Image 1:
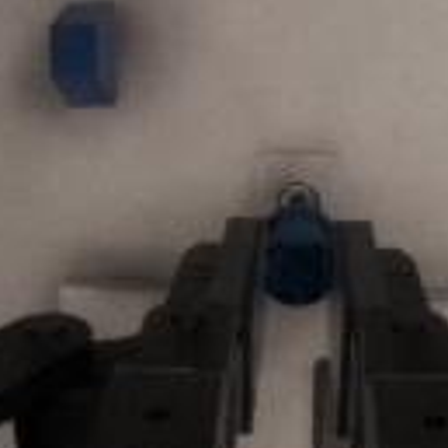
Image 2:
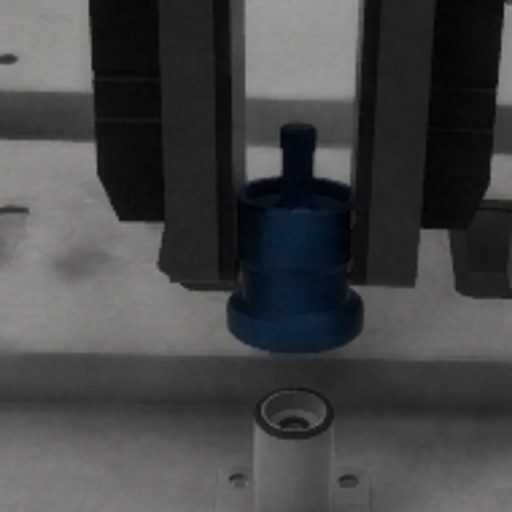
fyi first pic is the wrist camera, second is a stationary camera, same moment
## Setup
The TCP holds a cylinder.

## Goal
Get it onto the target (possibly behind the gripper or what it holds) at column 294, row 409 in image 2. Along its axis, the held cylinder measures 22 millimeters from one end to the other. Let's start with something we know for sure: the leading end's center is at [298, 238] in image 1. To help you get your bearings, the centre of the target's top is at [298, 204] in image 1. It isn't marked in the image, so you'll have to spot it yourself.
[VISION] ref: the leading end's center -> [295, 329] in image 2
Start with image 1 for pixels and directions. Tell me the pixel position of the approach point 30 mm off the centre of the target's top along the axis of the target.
[297, 226]

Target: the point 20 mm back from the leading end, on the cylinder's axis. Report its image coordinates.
[296, 285]

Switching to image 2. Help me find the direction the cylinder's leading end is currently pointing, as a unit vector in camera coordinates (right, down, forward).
[-0.05, 0.94, 0.34]

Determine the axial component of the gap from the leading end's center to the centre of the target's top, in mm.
6 mm

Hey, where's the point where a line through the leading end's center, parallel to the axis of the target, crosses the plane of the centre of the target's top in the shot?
[294, 376]

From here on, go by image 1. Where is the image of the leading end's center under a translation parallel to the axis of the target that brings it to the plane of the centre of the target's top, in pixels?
[298, 233]

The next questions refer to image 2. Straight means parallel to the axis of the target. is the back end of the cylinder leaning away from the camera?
yes

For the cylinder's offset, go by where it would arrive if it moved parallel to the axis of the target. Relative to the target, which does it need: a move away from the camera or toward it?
toward

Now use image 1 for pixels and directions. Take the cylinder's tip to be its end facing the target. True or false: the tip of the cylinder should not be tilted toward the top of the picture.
True

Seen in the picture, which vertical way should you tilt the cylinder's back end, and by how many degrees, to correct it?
Up, 14°
